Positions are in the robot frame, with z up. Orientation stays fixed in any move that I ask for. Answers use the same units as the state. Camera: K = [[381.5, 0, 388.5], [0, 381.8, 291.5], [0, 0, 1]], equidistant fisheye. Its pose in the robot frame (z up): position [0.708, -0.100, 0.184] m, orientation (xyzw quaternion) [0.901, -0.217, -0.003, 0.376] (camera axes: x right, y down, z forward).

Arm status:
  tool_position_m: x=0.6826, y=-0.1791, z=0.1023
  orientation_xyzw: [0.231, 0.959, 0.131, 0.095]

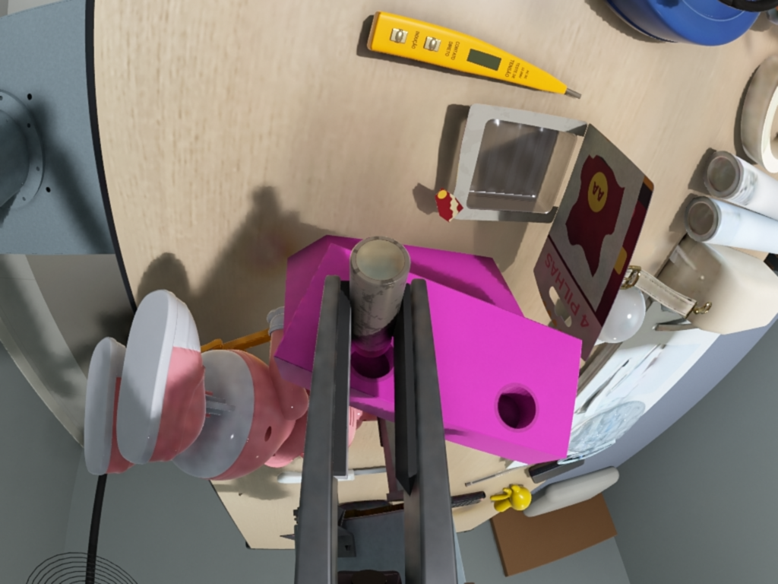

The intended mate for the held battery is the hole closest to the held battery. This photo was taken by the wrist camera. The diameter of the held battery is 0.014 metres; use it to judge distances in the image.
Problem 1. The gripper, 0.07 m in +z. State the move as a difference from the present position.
x=0.0000, y=0.0000, z=0.0700
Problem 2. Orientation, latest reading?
[0.231, 0.959, 0.131, 0.095]
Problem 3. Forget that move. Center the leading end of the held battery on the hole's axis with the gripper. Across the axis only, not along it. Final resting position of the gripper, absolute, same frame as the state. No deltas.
x=0.6840, y=-0.1807, z=0.1043
